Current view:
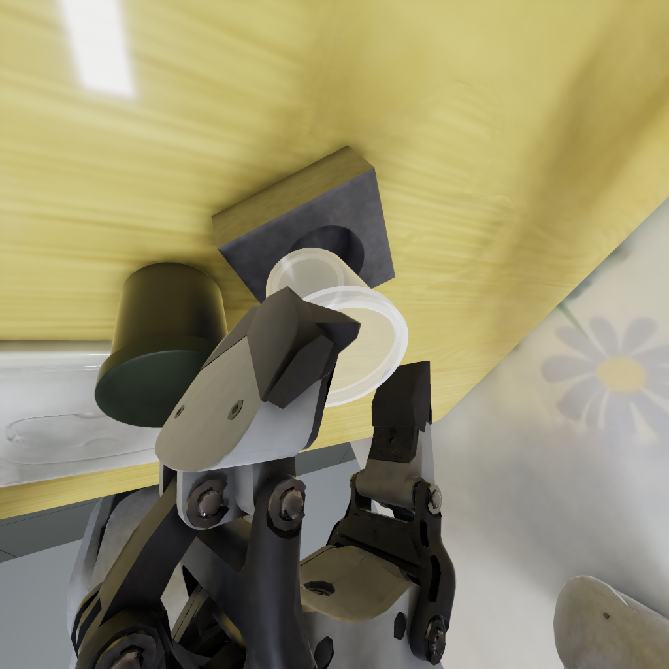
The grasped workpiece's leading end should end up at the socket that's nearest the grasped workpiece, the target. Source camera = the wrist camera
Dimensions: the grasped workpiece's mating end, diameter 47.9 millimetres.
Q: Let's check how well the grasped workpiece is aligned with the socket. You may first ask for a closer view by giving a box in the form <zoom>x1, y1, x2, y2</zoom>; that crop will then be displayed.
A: <zoom>140, 170, 430, 460</zoom>
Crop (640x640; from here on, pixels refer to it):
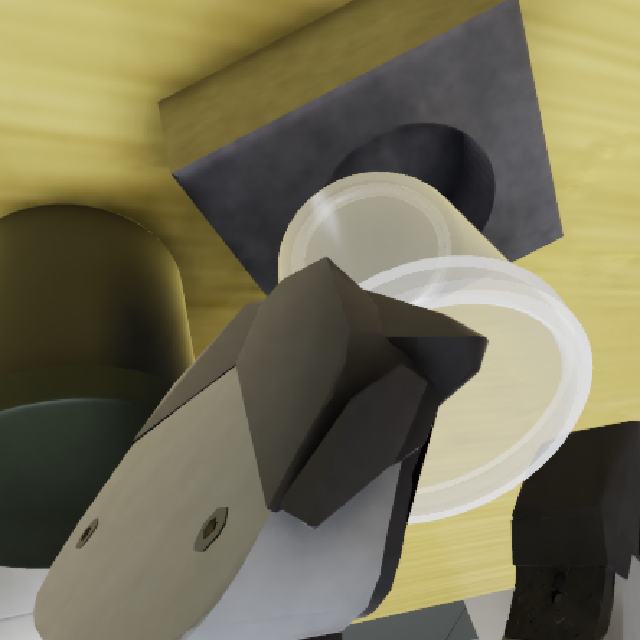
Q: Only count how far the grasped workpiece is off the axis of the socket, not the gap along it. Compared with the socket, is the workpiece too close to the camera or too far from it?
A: Too close
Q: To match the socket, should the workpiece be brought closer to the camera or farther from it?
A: Farther
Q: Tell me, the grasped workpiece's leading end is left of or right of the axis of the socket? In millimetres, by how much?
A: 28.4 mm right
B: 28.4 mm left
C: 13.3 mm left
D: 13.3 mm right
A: C
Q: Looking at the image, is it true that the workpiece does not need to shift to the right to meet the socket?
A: No
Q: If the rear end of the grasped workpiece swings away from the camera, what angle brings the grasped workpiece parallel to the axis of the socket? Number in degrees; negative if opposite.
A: 8.5
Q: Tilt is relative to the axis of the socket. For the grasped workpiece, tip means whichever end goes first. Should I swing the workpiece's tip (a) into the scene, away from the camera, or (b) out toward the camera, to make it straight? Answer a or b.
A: b
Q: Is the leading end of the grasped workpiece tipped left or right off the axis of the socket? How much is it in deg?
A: right, 0.5 degrees
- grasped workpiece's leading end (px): [371, 256]
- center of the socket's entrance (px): [408, 212]
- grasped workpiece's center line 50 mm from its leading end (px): [432, 393]
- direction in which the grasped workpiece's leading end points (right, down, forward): [-0.29, -0.62, 0.73]
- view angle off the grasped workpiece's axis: 32.6 degrees
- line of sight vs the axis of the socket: 39.2 degrees
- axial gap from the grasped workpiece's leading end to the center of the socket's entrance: 14.9 mm
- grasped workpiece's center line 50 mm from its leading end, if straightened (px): [447, 413]
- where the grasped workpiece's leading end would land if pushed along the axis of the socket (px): [354, 220]
